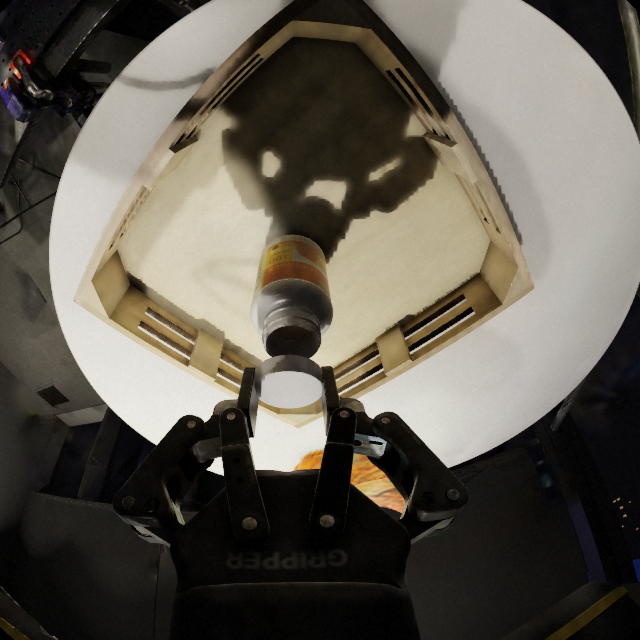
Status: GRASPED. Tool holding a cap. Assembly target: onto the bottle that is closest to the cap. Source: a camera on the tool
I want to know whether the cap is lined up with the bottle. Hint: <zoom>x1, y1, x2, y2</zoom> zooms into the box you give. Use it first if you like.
<zoom>230, 290, 350, 410</zoom>
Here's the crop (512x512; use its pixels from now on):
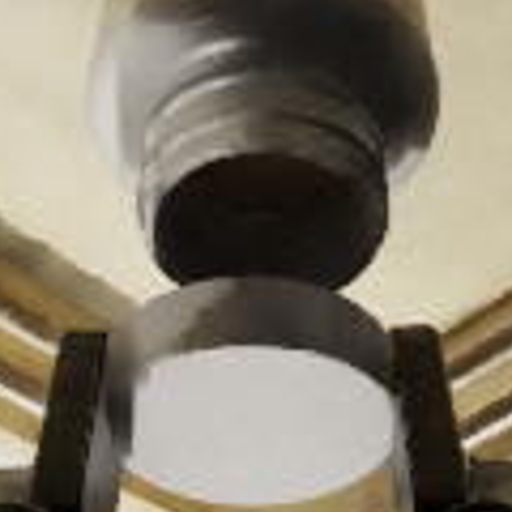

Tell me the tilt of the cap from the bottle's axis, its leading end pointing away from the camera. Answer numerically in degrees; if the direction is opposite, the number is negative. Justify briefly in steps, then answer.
If it were straight, the cap would be seen about 52° from end-on
It's seen about 55° from end-on
Its rear end leans 55 - 52 = 3° further from the camera, so its leading end points nearer to the camera
=> -3

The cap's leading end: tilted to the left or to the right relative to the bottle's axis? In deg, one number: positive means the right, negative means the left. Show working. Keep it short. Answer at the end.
Leading end at [251, 367]
10 mm back along its center line: [251, 427]
If it were straight, that would be at [250, 426]
The difference has a component of 0.6 px to the right
At about 7.43 px/mm, that's 0.6 / 7.43 = 0.1 mm
Its rear end leans asin(0.1 / 10) = 1° that way, so its leading end points to the left
=> -1

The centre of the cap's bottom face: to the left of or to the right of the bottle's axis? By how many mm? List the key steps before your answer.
Leading end at [251, 367], bottle at [262, 233]
Gap along the axis ≈ 18.4 mm
Pushed straight on, it lands at [251, 270]
Its miss has a component of 11.0 px to the left
Scale that way ≈ 6.81 px/mm
Offset = 11.0 / 6.81 = 1.6 mm
=> 1.6 mm left

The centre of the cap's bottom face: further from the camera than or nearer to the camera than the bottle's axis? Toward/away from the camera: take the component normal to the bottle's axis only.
Further

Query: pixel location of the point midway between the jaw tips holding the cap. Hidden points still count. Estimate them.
[251, 375]

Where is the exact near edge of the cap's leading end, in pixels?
[250, 275]

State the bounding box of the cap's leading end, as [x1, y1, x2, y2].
[106, 275, 396, 444]

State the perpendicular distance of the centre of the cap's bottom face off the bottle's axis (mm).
8.1
